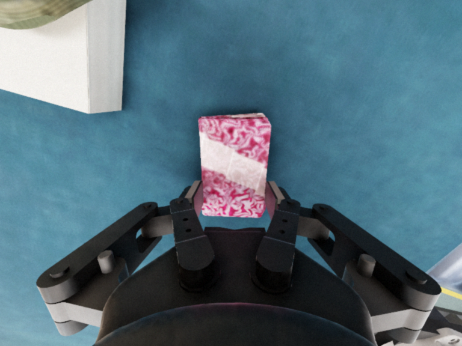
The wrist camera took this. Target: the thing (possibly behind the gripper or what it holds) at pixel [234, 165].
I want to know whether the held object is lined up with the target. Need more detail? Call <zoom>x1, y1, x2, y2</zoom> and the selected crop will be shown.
<zoom>170, 80, 330, 240</zoom>
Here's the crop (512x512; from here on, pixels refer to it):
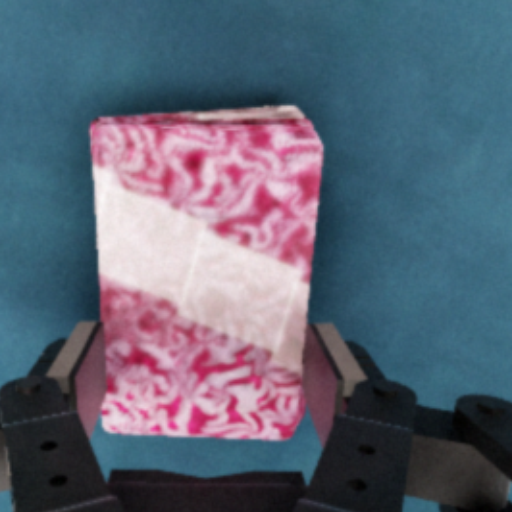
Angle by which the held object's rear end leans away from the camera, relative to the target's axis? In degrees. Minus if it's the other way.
-7
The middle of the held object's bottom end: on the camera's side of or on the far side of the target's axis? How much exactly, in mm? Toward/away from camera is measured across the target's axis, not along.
Far side, 0.4 mm
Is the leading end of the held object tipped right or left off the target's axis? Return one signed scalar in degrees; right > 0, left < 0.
1
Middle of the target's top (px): (205, 273)
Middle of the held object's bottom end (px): (205, 284)
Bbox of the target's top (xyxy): [91, 114, 312, 399]
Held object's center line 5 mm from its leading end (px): (205, 289)
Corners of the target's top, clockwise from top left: (91, 122), (312, 114), (298, 394), (119, 399)
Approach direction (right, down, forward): [0.00, -0.40, 0.92]
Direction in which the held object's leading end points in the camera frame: [0.02, -0.29, 0.96]
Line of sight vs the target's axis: 21°
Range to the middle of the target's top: 16.2 cm
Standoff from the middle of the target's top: 7.8 mm
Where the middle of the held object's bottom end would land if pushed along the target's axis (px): (204, 274)
